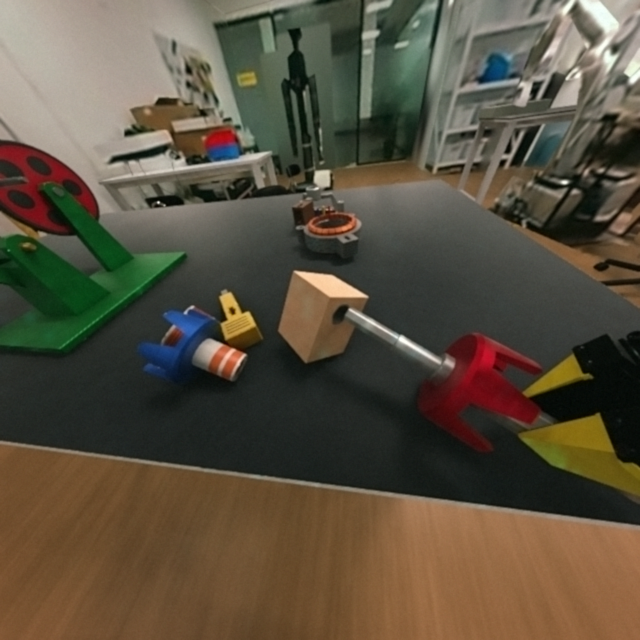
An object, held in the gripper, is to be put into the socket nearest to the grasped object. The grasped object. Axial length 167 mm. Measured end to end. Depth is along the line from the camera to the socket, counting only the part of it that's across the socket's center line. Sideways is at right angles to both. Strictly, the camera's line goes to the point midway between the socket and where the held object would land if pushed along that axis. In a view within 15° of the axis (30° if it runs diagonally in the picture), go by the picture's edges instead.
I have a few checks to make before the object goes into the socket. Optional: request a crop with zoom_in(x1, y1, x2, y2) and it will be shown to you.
zoom_in(310, 260, 410, 360)
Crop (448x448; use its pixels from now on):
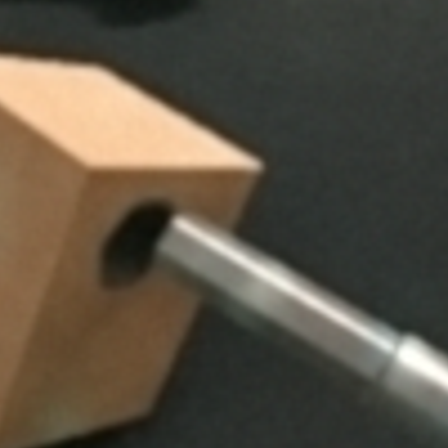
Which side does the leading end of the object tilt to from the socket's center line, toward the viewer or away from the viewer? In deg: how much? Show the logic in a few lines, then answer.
If it were straight, the object would be seen about 58° from end-on
It's seen about 78° from end-on
Its back end leans 78 - 58 = 20° away from the viewer, so its leading end points toward the viewer
So: Toward, 20°
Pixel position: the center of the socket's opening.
[137, 244]
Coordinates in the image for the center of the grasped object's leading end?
[166, 238]
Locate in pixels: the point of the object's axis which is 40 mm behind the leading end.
[396, 377]
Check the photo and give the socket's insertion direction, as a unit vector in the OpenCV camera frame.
[-0.61, -0.52, 0.60]
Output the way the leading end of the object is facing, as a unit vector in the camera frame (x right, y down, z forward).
[-0.80, -0.52, 0.31]
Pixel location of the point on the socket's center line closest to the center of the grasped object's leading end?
[155, 257]
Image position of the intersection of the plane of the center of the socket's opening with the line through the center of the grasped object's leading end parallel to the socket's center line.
[148, 225]
